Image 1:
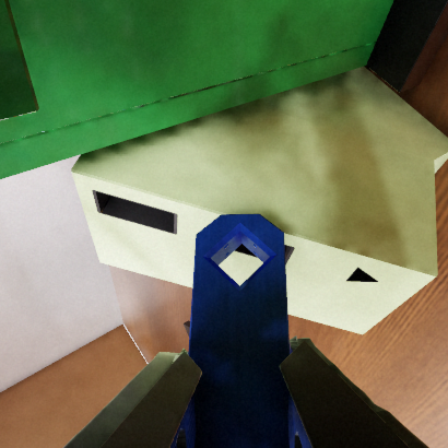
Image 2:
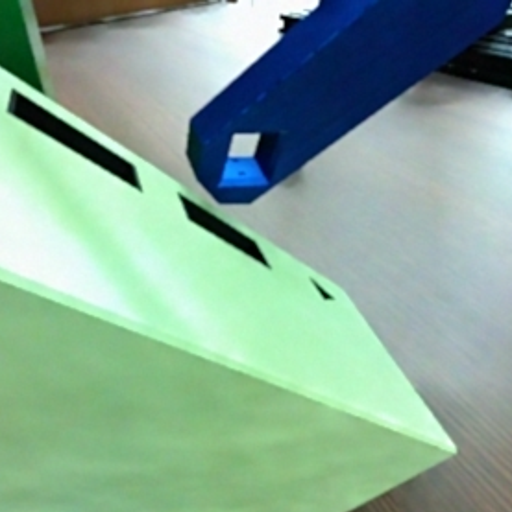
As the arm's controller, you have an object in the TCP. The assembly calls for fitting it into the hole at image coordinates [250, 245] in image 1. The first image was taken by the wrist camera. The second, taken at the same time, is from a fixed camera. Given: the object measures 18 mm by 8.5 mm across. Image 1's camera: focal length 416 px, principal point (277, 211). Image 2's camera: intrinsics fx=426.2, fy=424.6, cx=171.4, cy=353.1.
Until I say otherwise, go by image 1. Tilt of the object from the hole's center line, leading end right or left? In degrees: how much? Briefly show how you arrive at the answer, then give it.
Leading end at (241, 222)
30 mm back along its center line: (240, 367)
If it were straight, that would be at (200, 360)
The difference has a component of 41.3 px right
At about 5.55 px/mm, that's 41.3 / 5.55 = 7.4 mm
Its back end leans asin(7.4 / 30) = 14° that way, so its leading end points left
So: Left, 14°
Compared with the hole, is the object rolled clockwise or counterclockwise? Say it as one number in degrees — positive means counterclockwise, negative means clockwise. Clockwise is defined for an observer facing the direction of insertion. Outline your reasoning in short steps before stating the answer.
Across its leading end, its midline runs from (215, 223) to (267, 222)
Matched to the hole, that would run from (215, 220) to (266, 224)
So it's rolled about 10° counterclockwise
So: 10
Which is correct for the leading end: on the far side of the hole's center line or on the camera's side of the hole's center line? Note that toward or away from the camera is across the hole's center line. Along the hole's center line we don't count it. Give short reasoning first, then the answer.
Image 1: leading end at (241, 222), hole at (250, 245)
Image 2: leading end at (202, 179), hole at (225, 231)
Let g be the gap along the axis, d the offset away from image 1's camera, and s the offset to the right in image 1
s ≈ -3.5 mm
In image 1 it looks -4.3 mm out along the axis: 0.87 g + 0.49 d + 0.01 s = -4.3
In image 2 it looks 4.3 mm out along the axis: 0.97 g - 0.21 d + 0.14 s = 4.3
Solving: g = 2.2 mm, d = -12.6 mm
So: Camera's side
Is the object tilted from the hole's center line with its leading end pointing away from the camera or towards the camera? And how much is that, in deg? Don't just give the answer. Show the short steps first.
If it were straight, the object would be seen about 58° from end-on
It's seen about 63° from end-on
Its back end leans 63 - 58 = 5° away from the camera, so its leading end points towards the camera
So: Towards, 5°
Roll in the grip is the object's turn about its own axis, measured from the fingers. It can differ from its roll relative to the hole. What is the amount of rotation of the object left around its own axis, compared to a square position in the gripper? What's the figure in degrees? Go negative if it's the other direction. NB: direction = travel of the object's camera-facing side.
2
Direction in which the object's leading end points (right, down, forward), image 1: [-0.04, -0.88, 0.48]
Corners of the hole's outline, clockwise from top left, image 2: (179, 193), (253, 240), (269, 268), (191, 221)
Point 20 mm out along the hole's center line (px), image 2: (310, 132)
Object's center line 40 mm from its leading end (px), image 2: (414, 9)
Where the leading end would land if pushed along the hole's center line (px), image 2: (195, 189)
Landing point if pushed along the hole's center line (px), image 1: (243, 214)
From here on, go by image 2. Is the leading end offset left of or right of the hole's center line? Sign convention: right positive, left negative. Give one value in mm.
-9.3
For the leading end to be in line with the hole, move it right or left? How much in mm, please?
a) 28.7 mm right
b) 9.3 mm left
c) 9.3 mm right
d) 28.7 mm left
c
